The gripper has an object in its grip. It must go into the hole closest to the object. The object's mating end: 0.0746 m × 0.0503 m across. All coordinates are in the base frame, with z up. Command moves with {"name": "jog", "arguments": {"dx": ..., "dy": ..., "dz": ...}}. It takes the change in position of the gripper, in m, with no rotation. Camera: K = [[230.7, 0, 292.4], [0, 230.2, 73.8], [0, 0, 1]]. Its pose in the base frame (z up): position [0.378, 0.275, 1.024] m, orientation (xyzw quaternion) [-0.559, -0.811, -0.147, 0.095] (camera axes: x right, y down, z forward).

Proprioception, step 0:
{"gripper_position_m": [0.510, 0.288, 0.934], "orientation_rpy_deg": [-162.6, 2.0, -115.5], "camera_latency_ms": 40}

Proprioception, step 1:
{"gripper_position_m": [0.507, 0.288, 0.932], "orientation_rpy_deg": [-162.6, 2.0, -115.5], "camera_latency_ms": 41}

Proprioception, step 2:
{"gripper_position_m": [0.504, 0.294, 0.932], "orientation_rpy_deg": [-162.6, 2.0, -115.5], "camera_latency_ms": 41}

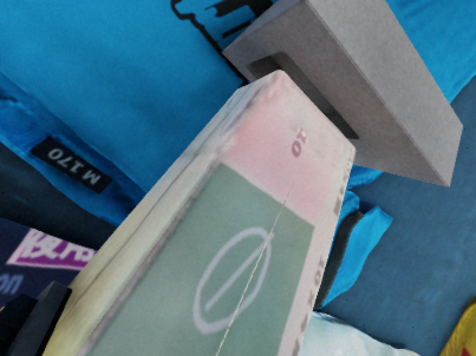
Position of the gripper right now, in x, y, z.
[0.504, 0.294, 0.932]
